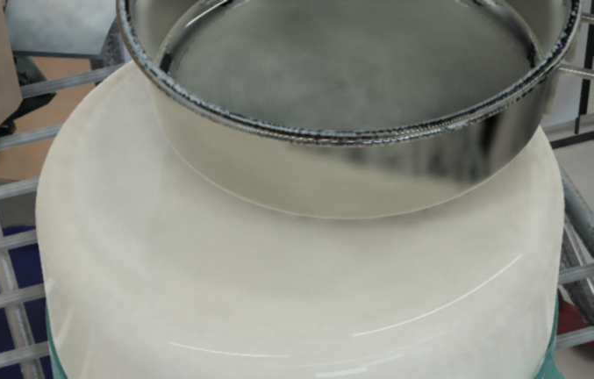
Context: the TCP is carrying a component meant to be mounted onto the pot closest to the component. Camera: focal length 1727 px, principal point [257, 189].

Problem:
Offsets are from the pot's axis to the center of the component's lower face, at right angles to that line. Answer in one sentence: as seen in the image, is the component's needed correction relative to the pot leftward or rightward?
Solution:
Its needed correction is leftward.
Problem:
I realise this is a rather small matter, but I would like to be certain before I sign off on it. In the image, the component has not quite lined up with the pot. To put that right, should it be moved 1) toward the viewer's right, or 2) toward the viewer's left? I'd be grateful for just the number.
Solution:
2
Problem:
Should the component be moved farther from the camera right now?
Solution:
No
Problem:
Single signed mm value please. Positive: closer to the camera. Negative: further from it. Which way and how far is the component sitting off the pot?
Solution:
-11
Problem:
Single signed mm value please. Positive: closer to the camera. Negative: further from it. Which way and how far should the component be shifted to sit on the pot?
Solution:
11
